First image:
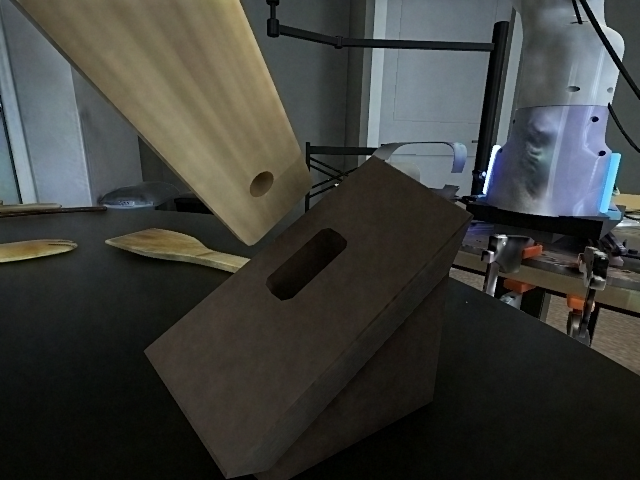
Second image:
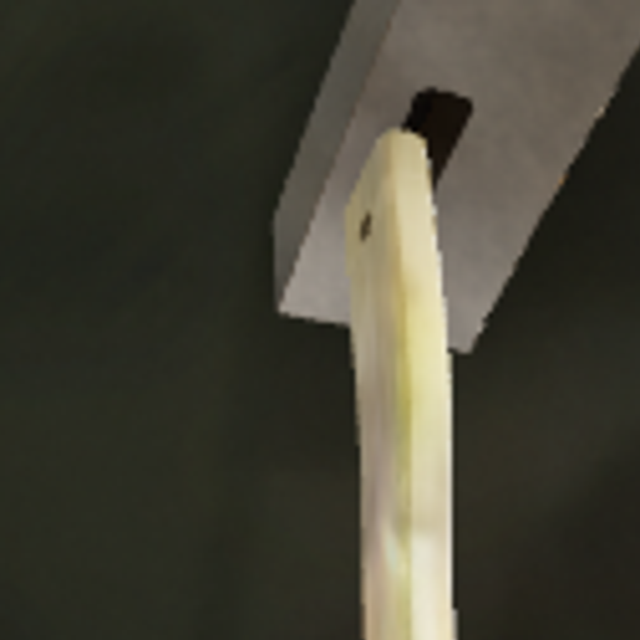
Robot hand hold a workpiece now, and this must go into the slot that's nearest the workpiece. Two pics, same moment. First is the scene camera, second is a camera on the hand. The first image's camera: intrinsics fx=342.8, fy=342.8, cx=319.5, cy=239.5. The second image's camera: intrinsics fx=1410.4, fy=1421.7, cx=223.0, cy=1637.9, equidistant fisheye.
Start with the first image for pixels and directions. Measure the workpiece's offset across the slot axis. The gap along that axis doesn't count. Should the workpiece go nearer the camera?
Yes
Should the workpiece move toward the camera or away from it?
toward
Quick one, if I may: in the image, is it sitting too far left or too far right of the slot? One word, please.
left
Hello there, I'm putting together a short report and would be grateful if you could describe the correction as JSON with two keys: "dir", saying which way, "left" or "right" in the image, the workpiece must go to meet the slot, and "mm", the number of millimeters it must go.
{"dir": "right", "mm": 3}
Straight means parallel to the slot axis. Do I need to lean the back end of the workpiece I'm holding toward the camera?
No.
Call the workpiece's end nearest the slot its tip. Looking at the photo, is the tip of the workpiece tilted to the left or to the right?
To the right.
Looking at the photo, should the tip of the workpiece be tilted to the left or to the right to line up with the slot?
To the left.
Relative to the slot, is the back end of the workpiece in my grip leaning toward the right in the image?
No
